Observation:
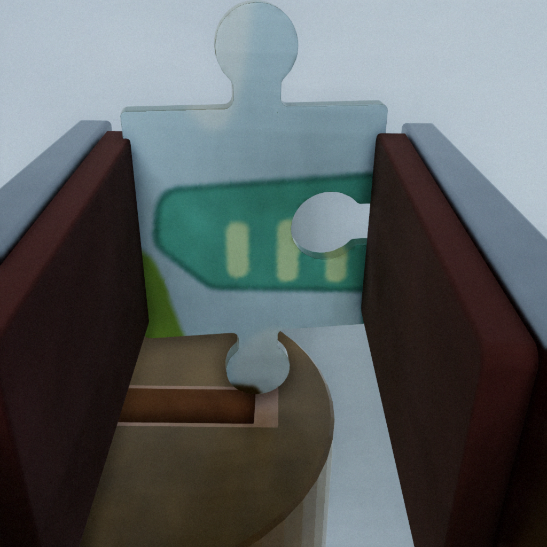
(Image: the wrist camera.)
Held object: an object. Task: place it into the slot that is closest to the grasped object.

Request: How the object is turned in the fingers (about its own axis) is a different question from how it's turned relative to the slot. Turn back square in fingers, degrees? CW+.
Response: +7.4°
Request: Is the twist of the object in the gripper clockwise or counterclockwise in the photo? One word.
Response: counterclockwise
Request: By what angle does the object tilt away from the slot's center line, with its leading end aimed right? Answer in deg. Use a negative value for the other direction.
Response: -0.3
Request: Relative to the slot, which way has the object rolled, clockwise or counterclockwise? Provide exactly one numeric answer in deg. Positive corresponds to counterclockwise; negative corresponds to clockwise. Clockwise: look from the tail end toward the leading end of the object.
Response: 8.2
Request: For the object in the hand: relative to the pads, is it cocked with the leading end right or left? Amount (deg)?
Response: 0.0 deg
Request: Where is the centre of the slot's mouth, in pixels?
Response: [133, 404]
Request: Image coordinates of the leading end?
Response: [257, 389]
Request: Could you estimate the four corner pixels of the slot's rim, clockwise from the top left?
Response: [21, 386], [255, 389], [253, 424], [3, 420]
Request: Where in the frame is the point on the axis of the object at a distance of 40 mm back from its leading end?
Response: [256, 93]
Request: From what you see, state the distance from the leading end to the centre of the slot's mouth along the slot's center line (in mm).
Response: 2.4 mm
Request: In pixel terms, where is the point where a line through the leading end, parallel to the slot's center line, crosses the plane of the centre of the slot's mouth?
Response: [257, 403]
